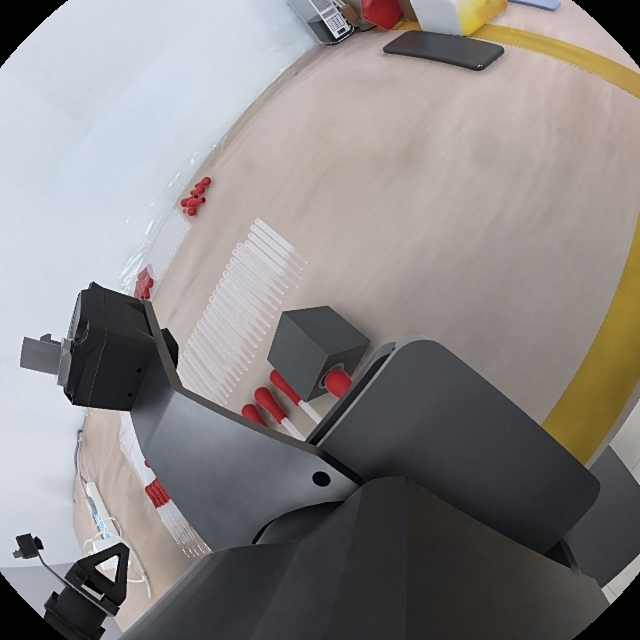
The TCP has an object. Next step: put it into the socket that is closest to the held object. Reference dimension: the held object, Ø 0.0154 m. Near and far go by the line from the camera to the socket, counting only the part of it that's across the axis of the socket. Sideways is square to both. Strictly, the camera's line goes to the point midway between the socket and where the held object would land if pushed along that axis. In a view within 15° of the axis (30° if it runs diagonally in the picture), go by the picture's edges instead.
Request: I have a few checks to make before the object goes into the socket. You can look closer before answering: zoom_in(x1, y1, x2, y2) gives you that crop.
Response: zoom_in(280, 320, 380, 420)
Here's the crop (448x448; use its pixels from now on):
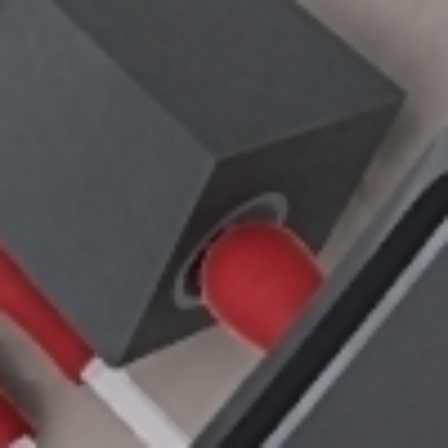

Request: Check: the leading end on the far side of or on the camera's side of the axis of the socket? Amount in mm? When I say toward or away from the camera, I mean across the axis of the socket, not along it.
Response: 7 mm to the camera's side

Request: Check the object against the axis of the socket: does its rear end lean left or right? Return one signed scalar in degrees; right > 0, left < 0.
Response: -1.0

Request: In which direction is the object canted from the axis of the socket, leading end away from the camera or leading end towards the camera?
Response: Away

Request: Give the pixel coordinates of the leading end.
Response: [222, 242]

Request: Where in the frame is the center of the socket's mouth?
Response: [231, 251]

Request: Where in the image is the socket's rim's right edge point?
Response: [276, 206]

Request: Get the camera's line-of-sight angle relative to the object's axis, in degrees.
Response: 62.2

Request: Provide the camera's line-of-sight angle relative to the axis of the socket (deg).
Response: 68.6

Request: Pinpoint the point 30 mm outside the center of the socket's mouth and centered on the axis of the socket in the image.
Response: [378, 394]

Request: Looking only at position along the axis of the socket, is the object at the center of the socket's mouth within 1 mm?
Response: Yes

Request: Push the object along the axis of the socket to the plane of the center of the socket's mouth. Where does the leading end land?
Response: [217, 238]

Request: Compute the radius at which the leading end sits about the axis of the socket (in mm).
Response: 7
